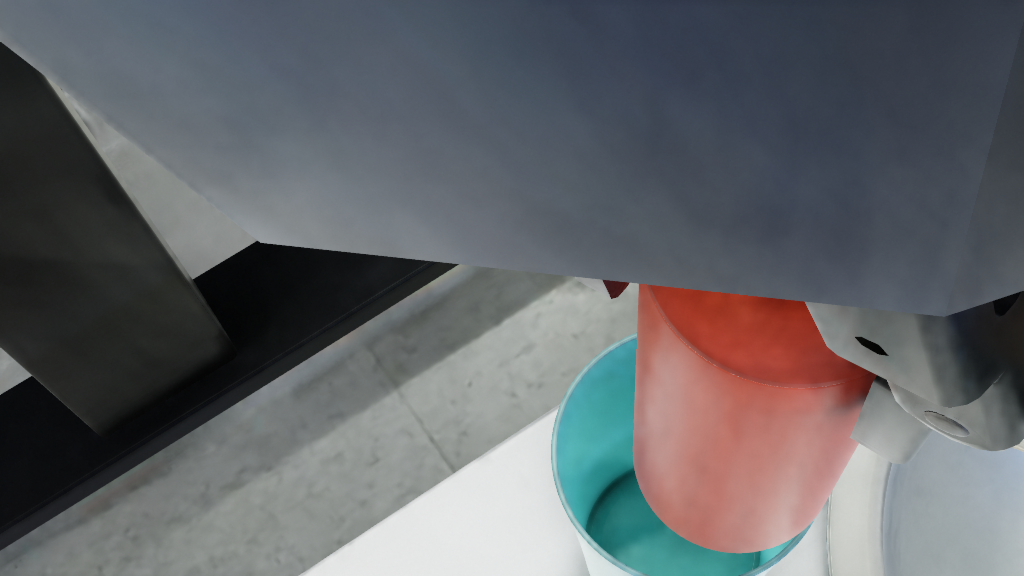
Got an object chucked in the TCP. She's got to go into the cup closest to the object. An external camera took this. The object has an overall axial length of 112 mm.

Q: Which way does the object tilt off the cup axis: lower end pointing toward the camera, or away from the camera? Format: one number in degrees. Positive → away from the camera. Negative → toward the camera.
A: 1
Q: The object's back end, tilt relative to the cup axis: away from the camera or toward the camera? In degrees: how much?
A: toward, 1°
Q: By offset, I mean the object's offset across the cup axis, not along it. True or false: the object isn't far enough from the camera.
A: True
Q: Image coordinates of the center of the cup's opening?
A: [688, 450]
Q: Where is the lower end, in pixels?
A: [732, 456]
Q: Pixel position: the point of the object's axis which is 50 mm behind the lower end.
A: [762, 350]
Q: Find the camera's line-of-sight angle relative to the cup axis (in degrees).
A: 18°
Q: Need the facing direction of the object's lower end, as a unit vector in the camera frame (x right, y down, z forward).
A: [0.07, 0.41, 0.91]
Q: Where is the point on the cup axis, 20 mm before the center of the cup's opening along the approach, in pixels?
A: [695, 412]
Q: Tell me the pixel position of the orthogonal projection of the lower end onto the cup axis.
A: [690, 440]
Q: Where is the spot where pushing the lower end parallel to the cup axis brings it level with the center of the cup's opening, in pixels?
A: [730, 466]
